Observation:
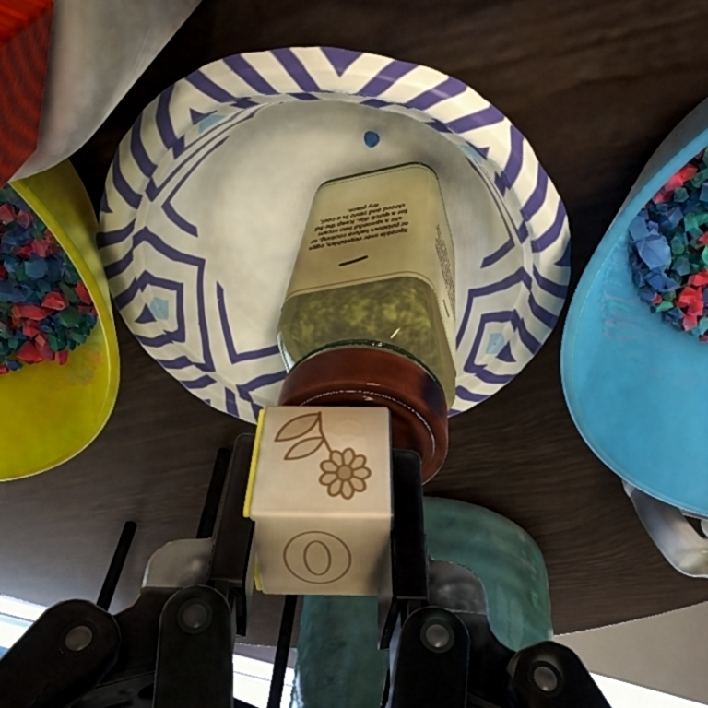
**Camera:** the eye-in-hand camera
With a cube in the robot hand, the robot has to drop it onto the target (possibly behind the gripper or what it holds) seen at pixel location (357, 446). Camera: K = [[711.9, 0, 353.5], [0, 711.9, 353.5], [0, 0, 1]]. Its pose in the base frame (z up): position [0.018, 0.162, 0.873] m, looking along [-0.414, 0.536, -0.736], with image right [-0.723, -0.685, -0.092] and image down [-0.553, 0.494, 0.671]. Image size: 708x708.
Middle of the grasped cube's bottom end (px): x=327, y=448
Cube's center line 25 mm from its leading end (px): x=321, y=538
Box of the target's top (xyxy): [269, 383, 447, 499]
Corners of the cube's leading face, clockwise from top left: x=259, y=403, x=390, y=404, x=387, y=488, x=271, y=487
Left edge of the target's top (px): x=269, y=434
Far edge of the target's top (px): x=349, y=498
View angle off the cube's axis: 49°
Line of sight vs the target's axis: 50°
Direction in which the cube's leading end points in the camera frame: [0.02, -0.66, 0.75]
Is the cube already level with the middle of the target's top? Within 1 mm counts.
No
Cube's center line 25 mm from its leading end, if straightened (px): x=313, y=538
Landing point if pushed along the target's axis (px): x=329, y=434
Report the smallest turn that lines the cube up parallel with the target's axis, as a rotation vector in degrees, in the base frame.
[-4, 2, 0]
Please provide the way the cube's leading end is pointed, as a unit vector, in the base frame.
[0.04, 0.06, -1.00]
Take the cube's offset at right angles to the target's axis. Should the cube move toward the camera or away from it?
away
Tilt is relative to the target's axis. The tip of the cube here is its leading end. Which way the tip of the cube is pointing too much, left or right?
It points too much to the left.
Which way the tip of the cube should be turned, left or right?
It should be turned to the right.
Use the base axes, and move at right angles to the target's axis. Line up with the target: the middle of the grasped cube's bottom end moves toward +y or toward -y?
-y
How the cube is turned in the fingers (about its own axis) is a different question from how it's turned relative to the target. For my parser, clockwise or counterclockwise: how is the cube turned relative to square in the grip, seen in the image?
counterclockwise
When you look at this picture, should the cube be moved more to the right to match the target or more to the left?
right
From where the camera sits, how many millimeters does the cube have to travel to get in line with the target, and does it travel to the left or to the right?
7 mm, to the right
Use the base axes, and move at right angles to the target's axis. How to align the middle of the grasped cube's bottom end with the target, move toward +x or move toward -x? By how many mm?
-x, 7 mm
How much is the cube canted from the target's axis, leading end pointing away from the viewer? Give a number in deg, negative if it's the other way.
+1
